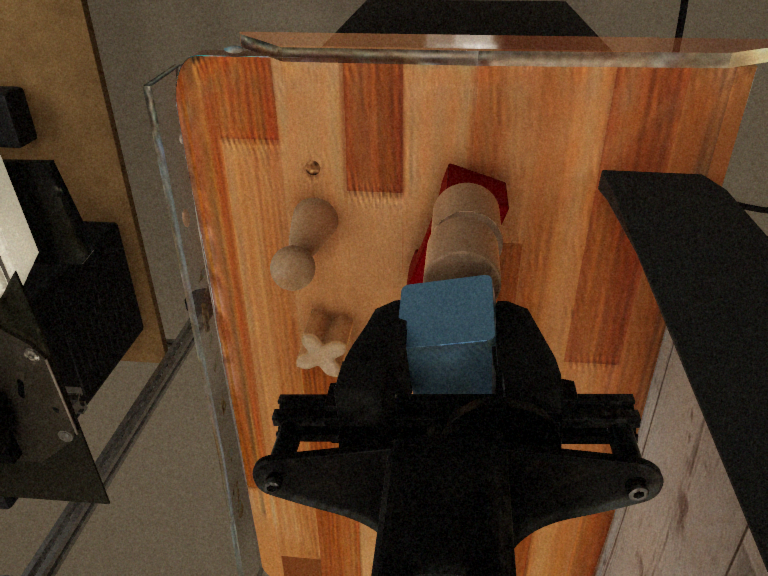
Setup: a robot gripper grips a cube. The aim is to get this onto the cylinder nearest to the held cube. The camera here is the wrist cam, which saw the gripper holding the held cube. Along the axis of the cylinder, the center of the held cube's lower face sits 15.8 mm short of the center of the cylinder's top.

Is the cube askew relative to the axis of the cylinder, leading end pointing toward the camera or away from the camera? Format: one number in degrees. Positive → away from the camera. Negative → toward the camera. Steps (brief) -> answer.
If it were straight, the cube would be seen about 34° from end-on
It's seen about 45° from end-on
Its back end leans 45 - 34 = 11° away from the camera, so its leading end points toward the camera
Answer: -11
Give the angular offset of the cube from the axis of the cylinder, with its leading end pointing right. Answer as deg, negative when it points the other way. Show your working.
Leading end at (453, 310)
20 mm back along its center line: (453, 353)
If it were straight, that would be at (452, 344)
The difference has a component of 1.0 px right
At about 3.13 px/mm, that's 1.0 / 3.13 = 0.3 mm
Its back end leans asin(0.3 / 20) = 1° that way, so its leading end points left
Answer: -1
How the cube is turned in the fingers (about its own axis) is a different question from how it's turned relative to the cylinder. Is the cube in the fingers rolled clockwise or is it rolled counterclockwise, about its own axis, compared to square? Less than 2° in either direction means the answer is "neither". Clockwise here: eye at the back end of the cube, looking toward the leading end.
Counterclockwise
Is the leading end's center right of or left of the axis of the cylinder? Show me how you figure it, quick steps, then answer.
Leading end at (453, 310), cylinder at (461, 286)
Gap along the axis ≈ 15.8 mm
Pushed straight on, it lands at (454, 286)
Its miss has a component of 7.6 px left
Scale that way ≈ 2.74 px/mm
Offset = 7.6 / 2.74 = 2.8 mm
Answer: Left
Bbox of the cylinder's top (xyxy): [423, 252, 501, 318]
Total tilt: 11°
